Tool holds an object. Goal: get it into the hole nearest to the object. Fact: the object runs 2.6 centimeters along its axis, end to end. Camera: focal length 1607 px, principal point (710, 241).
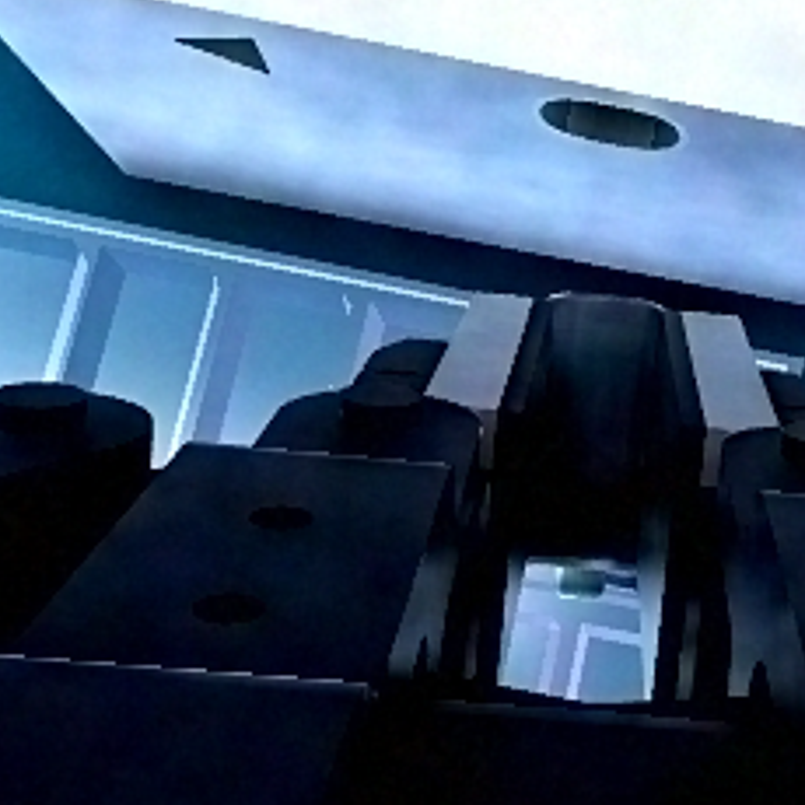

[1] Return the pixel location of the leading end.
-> (605, 305)

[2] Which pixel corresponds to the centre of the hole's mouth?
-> (609, 125)

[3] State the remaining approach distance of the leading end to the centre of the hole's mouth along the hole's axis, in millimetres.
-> 17.7 mm

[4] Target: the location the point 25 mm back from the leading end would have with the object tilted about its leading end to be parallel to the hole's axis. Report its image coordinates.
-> (552, 578)

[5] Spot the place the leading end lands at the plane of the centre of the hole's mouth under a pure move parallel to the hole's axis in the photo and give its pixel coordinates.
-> (640, 126)

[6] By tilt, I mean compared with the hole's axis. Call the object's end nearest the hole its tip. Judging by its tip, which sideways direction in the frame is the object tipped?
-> Left
